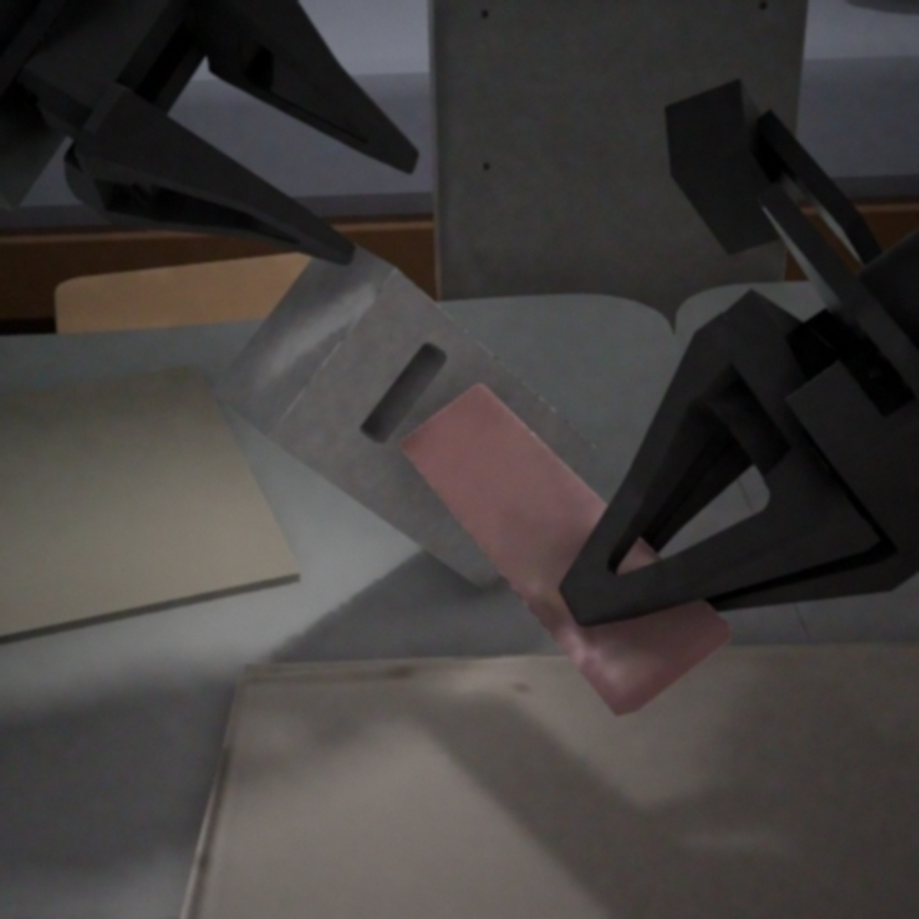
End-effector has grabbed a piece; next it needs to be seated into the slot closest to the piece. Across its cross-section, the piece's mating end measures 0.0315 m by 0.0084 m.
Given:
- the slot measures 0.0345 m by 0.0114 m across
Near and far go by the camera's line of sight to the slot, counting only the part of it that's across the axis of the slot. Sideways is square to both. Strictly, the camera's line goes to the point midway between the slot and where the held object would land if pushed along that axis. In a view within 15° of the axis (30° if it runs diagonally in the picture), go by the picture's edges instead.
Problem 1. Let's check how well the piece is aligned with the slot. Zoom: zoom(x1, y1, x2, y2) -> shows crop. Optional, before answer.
zoom(270, 260, 620, 610)
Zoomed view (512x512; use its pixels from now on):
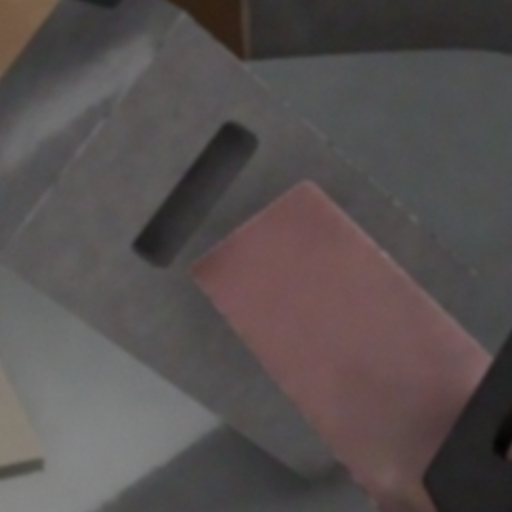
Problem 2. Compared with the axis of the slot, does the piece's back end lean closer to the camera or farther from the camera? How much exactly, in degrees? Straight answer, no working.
Farther, 6 degrees
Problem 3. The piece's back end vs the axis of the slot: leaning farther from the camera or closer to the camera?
Farther
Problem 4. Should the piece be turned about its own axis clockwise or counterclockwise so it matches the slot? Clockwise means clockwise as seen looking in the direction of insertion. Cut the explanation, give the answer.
Counterclockwise
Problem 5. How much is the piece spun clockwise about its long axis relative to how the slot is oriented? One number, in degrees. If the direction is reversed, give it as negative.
13
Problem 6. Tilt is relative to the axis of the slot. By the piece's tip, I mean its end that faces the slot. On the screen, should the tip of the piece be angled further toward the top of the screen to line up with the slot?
No
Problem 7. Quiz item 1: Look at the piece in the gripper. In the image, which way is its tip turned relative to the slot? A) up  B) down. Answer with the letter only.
A
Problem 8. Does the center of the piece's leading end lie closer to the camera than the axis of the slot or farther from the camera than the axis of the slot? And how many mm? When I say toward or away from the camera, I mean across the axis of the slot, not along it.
Closer, 1 mm
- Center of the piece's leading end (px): (248, 226)
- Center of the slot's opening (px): (196, 194)
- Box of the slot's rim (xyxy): [132, 120, 257, 267]
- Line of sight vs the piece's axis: 48 degrees
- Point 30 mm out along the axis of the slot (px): (276, 249)
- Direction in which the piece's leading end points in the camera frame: [-0.51, -0.57, 0.65]
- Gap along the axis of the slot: 20 mm
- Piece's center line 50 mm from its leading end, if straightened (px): (396, 328)
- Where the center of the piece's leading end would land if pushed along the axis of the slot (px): (195, 190)
